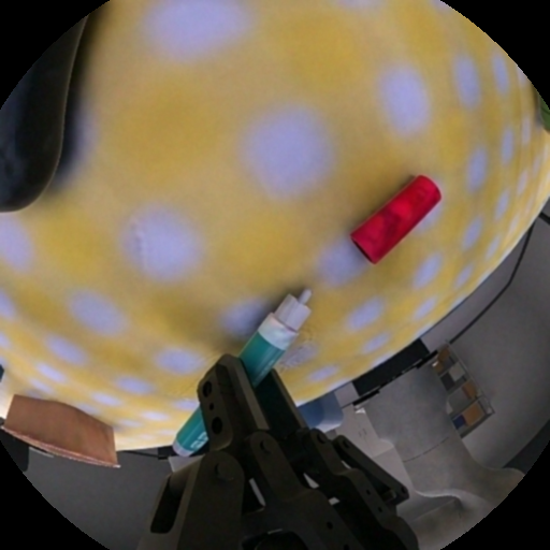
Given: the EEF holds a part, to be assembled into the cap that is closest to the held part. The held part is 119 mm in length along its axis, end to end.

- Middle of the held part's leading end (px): (310, 288)
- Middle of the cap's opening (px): (361, 250)
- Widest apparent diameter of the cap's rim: 33 px
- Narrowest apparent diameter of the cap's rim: 3 px
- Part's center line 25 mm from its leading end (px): (275, 335)
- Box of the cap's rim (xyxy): [350, 237, 372, 262]
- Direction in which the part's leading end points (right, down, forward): [0.59, -0.81, -0.01]
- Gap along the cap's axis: 27 mm
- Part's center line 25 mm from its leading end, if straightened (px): (269, 322)
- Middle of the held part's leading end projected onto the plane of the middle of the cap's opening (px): (359, 246)
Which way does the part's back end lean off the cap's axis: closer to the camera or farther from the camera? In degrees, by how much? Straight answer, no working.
13 deg closer
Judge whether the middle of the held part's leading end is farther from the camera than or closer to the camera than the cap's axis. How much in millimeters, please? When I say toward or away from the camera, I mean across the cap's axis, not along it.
Unclear from this view: probably between 11 mm closer and 11 mm farther. I'd look again from closer, or from another side.
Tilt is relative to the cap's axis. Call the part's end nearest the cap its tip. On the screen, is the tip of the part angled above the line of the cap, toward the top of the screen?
Yes
